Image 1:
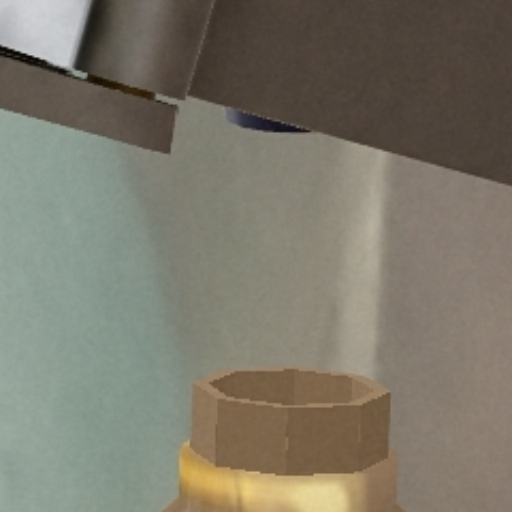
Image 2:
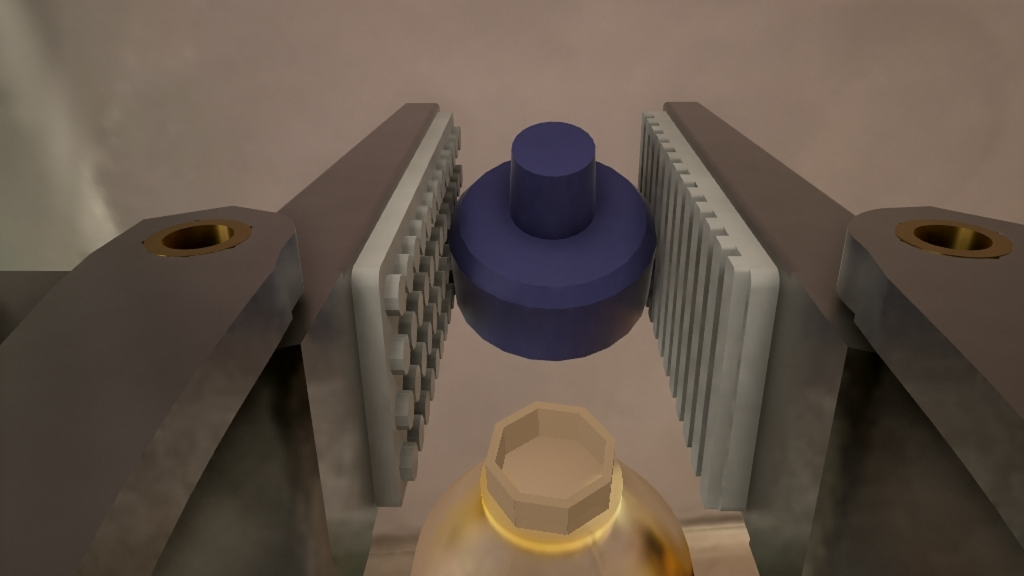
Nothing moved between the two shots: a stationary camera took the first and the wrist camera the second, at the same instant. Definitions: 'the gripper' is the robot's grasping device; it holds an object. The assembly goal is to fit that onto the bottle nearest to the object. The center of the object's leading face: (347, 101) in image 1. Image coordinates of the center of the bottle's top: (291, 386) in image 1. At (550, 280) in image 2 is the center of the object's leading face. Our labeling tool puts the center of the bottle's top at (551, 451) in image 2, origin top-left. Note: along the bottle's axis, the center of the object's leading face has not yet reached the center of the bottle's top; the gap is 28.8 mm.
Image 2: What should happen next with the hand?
Swing the object's top 9.7° away from the camera, pivoting on its bottom. Move the object 5.1 mm towards the camera. Then slide it straight on.

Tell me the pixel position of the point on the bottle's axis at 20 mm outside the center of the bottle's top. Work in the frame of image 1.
(299, 190)

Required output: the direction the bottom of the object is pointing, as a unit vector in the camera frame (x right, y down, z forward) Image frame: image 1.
[0.10, 0.96, 0.26]

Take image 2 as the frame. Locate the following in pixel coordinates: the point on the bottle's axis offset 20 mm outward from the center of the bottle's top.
(551, 357)

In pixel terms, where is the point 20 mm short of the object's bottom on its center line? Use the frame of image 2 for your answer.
(553, 162)

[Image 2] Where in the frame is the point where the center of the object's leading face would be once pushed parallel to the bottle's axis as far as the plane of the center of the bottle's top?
(551, 424)

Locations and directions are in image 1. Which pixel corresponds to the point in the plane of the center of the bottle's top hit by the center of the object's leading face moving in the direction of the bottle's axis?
(335, 383)
